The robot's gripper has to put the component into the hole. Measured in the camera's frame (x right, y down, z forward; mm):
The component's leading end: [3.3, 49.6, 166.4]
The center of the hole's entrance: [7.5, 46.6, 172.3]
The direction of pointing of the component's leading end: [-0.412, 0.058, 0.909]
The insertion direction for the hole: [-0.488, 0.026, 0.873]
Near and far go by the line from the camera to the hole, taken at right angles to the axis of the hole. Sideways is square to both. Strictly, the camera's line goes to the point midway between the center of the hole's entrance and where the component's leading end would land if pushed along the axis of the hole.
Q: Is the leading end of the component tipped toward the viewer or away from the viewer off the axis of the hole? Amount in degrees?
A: 5° away
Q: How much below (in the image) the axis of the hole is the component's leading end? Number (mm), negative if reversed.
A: 5.7
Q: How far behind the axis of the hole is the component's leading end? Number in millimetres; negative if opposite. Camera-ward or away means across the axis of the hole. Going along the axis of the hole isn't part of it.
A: -4.6
